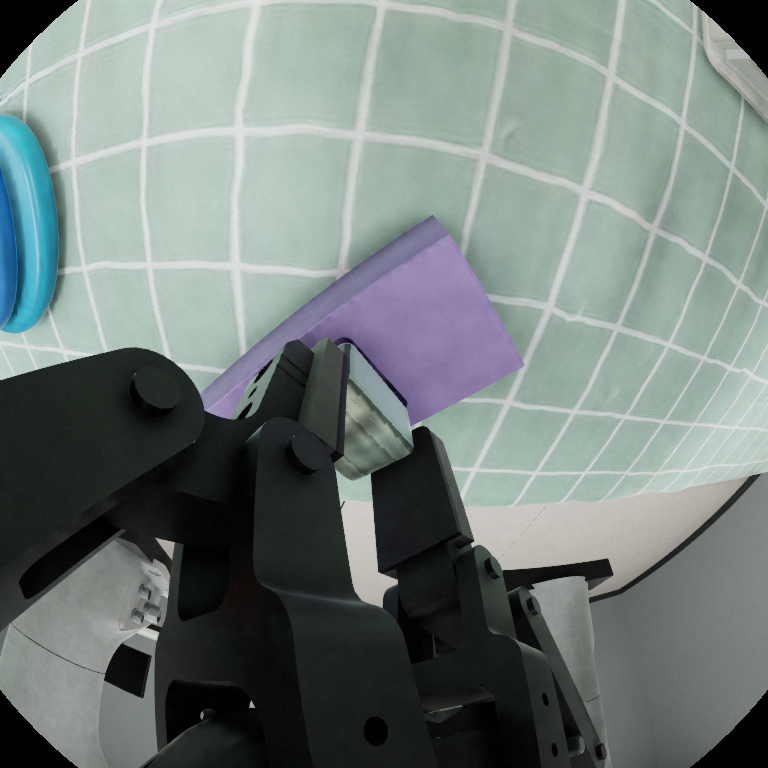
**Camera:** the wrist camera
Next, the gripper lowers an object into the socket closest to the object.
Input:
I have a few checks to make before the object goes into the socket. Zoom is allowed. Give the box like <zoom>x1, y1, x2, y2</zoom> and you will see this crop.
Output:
<zoom>250, 290, 460, 500</zoom>
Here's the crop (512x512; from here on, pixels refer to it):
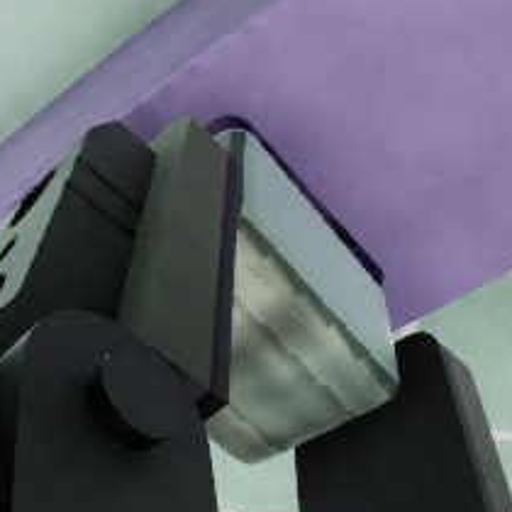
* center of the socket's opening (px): x=243, y=246
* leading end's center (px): x=243, y=254
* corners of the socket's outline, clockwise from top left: x=88, y=207, x=234, y=105, x=393, y=282, x=251, y=356
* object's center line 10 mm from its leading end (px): x=242, y=307
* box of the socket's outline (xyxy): [88, 105, 393, 356]
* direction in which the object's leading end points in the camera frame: [-0.06, -0.57, 0.82]
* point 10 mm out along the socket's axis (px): x=237, y=299
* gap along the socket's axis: 4.0 mm
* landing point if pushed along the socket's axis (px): x=246, y=234
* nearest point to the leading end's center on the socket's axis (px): x=241, y=266
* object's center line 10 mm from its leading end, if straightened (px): x=237, y=311

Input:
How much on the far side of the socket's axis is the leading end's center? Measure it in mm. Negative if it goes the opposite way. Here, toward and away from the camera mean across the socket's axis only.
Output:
-2.0

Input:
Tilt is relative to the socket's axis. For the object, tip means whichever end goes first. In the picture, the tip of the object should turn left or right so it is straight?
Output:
right

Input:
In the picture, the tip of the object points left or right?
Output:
left

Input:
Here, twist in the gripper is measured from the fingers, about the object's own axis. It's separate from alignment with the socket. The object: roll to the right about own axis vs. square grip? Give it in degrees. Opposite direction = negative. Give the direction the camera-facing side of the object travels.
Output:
8

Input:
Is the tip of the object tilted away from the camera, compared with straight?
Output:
Yes

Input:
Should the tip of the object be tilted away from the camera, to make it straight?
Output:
No

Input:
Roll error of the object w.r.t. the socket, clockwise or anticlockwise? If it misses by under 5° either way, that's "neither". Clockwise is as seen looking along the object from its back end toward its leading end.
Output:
neither
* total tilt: 4°
